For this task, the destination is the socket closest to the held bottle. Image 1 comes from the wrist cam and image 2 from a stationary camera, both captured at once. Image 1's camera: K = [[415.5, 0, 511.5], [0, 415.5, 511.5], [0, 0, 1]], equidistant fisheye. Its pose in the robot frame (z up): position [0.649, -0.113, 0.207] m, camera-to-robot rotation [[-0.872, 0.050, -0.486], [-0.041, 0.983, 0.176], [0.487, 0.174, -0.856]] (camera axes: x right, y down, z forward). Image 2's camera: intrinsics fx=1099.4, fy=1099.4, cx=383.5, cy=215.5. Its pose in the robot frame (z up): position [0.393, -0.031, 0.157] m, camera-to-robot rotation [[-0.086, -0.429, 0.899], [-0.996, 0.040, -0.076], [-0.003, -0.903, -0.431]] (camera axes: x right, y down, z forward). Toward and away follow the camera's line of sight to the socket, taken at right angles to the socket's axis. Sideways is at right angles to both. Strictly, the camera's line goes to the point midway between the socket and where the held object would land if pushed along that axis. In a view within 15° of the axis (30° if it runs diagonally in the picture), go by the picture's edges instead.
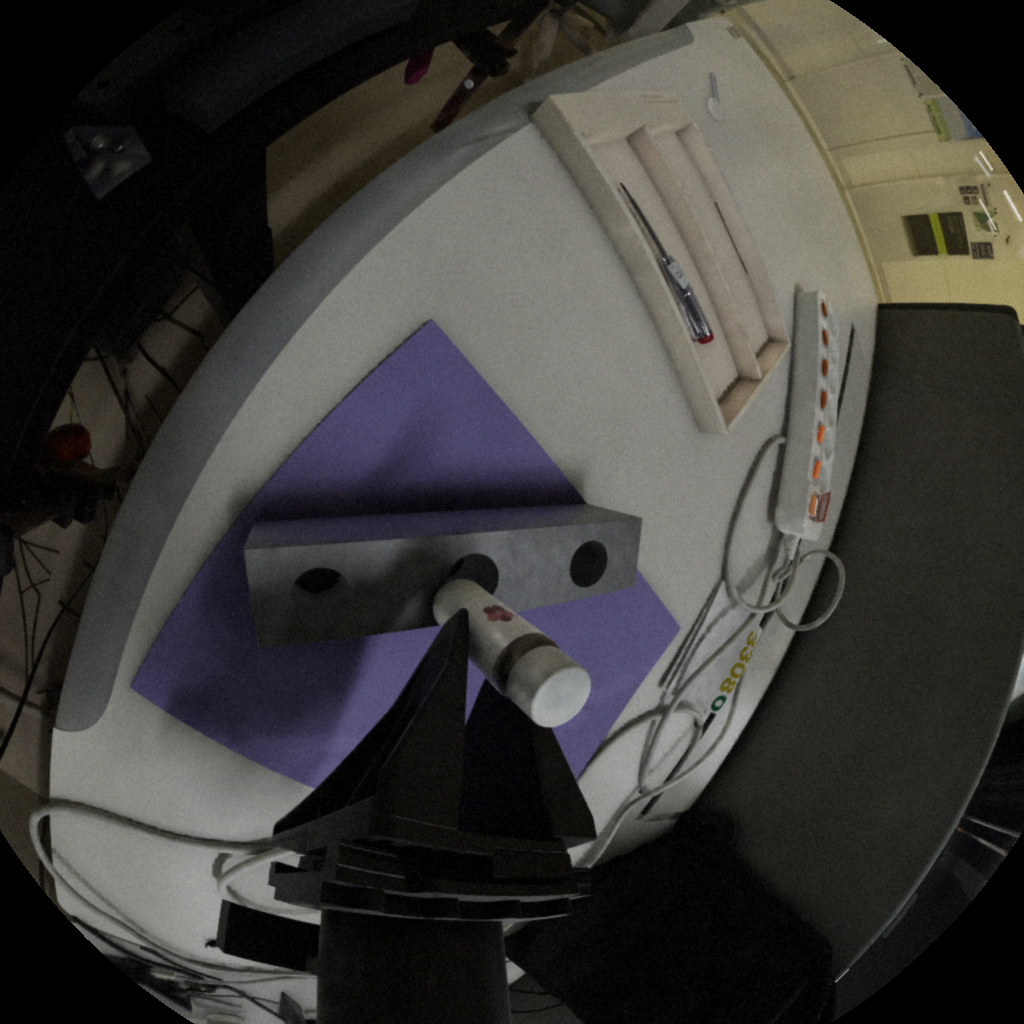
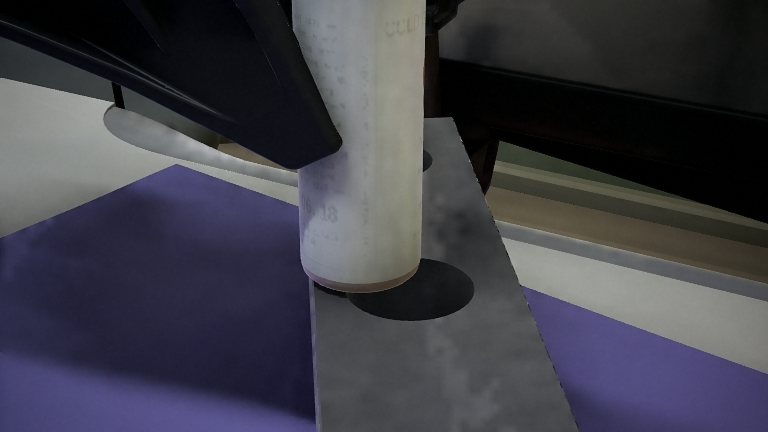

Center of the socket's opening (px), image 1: (473, 581)
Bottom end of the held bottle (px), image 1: (457, 603)
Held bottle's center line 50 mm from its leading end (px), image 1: (514, 656)
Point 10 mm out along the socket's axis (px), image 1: (483, 588)
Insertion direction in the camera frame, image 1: [-0.49, -0.17, 0.86]
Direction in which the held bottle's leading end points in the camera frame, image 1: [-0.49, -0.17, 0.86]
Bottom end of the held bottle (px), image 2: (360, 267)
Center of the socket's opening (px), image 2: (409, 287)
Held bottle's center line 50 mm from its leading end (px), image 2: (359, 22)
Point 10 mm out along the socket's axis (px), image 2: (410, 241)
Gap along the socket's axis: 0.7 mm
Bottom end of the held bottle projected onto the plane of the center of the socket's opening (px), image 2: (360, 270)
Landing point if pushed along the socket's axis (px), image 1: (456, 602)
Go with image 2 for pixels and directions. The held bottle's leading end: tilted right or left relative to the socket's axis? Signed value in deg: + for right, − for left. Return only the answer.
0
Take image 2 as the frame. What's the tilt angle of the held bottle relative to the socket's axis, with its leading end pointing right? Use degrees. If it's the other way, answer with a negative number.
0
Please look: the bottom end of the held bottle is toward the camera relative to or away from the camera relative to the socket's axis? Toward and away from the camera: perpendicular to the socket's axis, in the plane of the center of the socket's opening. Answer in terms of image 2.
Away
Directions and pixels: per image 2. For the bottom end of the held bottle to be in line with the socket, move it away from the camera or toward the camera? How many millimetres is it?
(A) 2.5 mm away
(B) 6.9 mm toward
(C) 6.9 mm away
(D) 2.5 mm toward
B
